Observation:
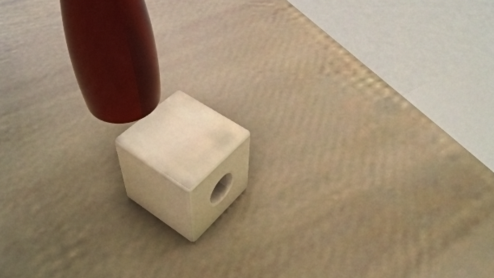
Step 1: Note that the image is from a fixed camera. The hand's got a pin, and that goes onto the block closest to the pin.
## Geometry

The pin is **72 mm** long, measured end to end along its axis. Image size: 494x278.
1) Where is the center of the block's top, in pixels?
(183, 134)

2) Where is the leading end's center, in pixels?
(124, 99)

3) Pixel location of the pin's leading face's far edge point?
(123, 76)

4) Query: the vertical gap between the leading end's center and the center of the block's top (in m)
0.023

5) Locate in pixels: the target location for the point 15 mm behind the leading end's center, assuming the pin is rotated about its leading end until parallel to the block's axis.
(116, 51)

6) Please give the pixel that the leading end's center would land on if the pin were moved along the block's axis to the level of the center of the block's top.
(134, 160)

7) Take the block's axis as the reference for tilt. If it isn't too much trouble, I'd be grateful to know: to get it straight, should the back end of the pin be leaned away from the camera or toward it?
Toward

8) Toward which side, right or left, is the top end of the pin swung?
left

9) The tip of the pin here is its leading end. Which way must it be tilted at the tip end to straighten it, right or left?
left

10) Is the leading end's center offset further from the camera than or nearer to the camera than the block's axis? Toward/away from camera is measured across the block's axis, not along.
nearer

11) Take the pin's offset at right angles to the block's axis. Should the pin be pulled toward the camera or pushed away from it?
pushed
